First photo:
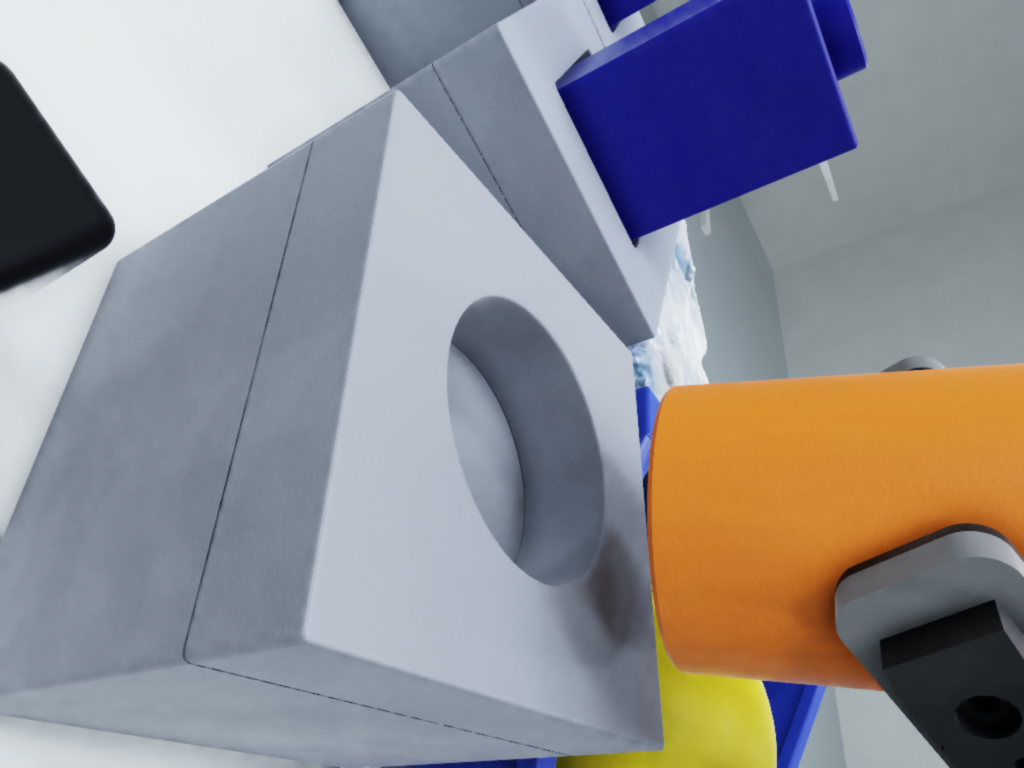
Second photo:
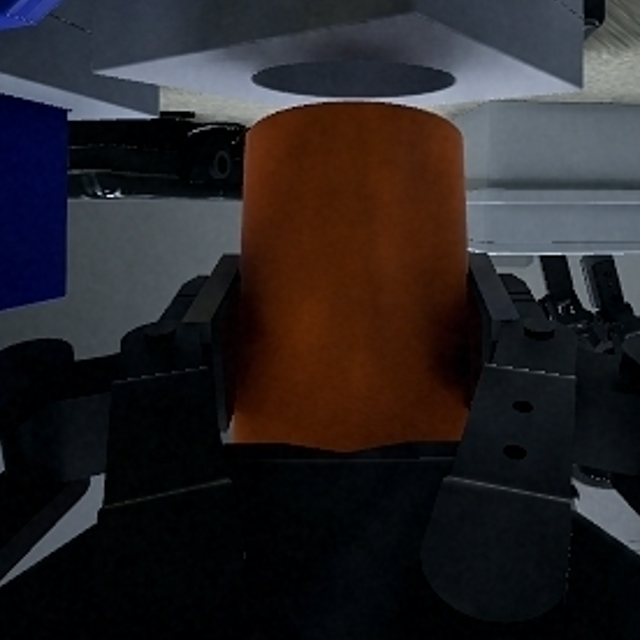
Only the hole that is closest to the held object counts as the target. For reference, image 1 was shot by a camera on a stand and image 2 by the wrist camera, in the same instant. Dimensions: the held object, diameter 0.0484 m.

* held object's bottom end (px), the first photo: [680, 524]
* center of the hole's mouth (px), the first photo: [538, 435]
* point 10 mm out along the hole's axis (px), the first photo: [587, 420]
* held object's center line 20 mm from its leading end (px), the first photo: [803, 525]
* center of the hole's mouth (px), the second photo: [354, 82]
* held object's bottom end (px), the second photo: [354, 141]
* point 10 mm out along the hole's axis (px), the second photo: [354, 121]
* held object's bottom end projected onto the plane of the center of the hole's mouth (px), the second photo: [355, 63]
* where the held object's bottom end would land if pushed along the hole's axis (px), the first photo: [590, 543]

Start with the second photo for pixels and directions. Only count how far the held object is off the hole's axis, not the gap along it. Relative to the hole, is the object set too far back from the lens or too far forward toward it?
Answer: Too far forward toward the lens, 23.3 mm.

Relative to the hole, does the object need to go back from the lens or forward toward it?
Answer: Back from the lens, 23.3 mm.

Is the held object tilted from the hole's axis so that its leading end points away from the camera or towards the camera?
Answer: away

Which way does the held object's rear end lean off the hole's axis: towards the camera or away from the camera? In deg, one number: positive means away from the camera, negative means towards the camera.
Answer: -14
